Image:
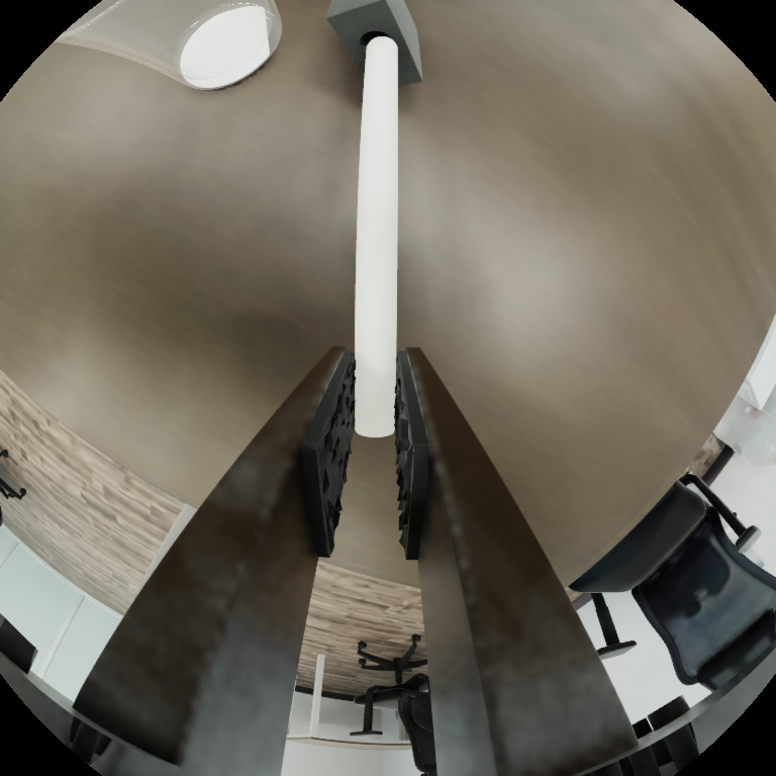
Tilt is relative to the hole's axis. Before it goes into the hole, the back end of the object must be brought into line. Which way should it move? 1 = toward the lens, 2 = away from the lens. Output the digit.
1
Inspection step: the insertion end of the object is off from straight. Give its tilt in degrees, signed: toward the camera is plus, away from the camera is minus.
10°
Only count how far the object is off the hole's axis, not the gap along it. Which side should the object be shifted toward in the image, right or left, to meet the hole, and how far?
Left, 2 mm
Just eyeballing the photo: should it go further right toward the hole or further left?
It should go further left.
